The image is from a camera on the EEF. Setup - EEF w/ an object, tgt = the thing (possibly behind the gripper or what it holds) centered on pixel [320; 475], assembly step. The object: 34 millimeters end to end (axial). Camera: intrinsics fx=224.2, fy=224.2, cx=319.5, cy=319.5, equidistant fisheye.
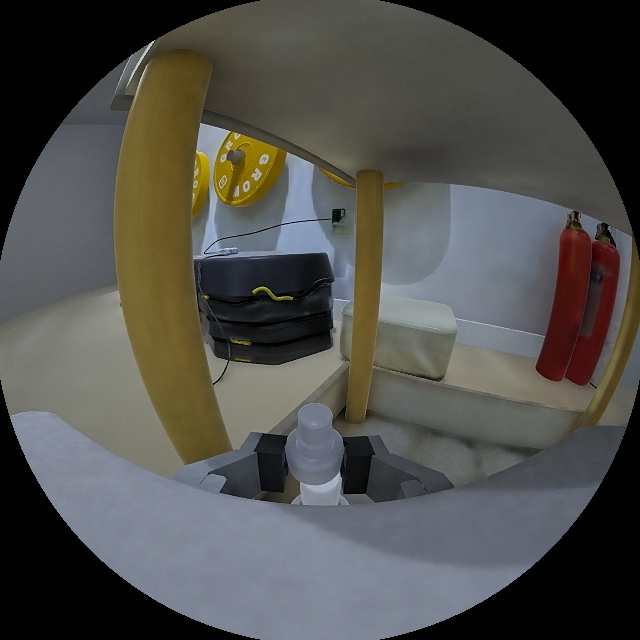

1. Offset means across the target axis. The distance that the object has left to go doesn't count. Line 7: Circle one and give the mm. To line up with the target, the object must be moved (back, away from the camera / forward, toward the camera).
Forward, toward the camera, 5 mm

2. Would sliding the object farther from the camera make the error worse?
Yes

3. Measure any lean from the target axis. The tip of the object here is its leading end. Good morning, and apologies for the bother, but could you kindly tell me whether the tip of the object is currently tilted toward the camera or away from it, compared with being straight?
Away

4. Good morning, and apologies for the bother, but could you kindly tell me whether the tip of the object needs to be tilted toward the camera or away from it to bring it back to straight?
Toward

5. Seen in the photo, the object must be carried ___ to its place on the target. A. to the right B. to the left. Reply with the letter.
A

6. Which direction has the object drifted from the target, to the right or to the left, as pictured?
It has drifted to the left.

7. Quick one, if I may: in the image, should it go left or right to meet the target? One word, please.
right
